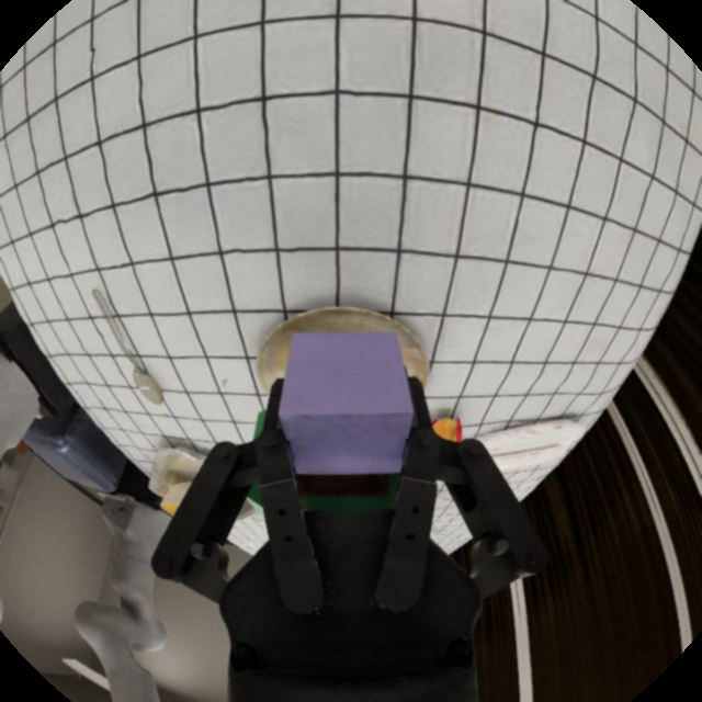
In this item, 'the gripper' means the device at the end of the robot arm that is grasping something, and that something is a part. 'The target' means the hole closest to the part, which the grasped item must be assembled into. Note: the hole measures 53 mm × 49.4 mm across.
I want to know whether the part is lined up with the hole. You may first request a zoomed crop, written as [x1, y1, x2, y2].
[240, 320, 470, 550]
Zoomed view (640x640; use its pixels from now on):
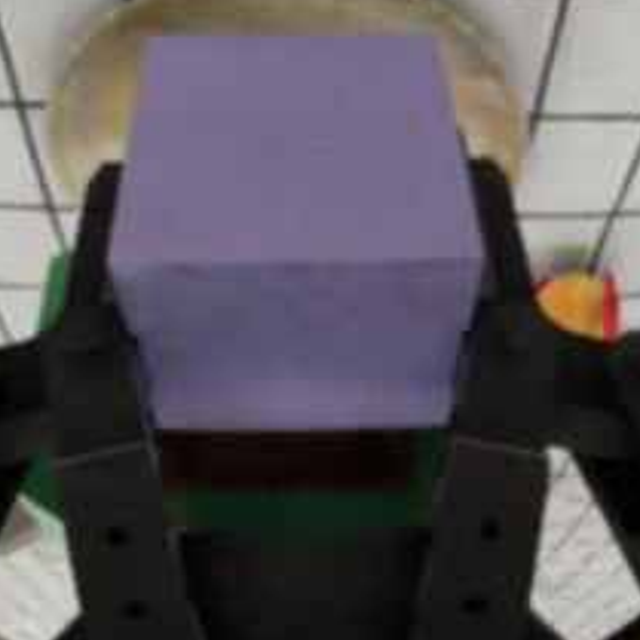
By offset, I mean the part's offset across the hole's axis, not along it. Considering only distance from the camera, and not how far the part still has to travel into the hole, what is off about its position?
It is too far from the camera
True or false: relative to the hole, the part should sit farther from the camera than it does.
False
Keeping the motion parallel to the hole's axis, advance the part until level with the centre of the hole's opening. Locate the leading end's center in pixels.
(301, 359)
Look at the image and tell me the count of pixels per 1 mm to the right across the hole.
5.0
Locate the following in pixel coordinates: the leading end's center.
(301, 322)
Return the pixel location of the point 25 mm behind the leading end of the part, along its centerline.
(300, 238)
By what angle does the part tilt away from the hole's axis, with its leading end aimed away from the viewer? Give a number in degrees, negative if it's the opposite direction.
-1.6
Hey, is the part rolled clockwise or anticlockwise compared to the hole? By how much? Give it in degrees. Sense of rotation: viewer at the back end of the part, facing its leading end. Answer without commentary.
0.1° anticlockwise
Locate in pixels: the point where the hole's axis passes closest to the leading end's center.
(258, 331)
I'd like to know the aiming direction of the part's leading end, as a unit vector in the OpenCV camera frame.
[-0.01, 0.76, 0.65]
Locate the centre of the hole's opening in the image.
(261, 368)
